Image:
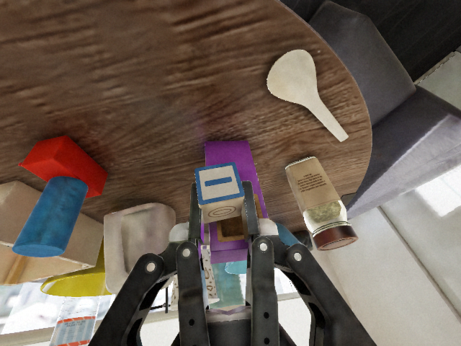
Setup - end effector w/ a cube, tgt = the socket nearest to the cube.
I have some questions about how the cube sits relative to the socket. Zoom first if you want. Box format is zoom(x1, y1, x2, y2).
zoom(130, 130, 280, 280)
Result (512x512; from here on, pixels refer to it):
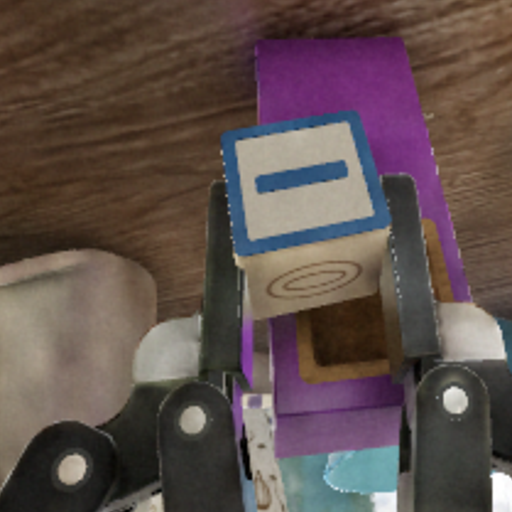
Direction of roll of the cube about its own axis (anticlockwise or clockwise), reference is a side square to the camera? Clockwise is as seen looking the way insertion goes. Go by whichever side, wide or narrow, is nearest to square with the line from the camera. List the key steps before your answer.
Across its leading end, its midline runs from (239,262) to (363,240)
Square to the camera, that would run from (239,256) to (365,246)
So it's rolled about 7° anticlockwise
So: anticlockwise
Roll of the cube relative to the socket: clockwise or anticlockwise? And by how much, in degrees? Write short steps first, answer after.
Across its leading end, its midline runs from (239,262) to (363,240)
Matched to the socket, that would run from (239,257) to (364,245)
So it's rolled about 5° anticlockwise
So: anticlockwise, 5 deg
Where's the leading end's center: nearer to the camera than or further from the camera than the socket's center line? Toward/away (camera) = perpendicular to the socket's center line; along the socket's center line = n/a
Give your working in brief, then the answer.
Leading end at (302,251), socket at (373,292)
Gap along the axis ≈ 3.5 mm
Pushed straight in, it lands at (302,259)
Its miss has a component of 21.0 px further from the camera
Scale that way ≈ 3.85 px/mm
Offset = 21.0 / 3.85 = 5.5 mm
So: further
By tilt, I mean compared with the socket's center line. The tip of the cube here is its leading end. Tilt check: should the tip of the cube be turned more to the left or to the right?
left
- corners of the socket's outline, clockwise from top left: (302,237), (424,230), (453,354), (314,366)
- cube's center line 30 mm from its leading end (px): (297,173)
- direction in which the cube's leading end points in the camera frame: [-0.02, 0.63, 0.77]
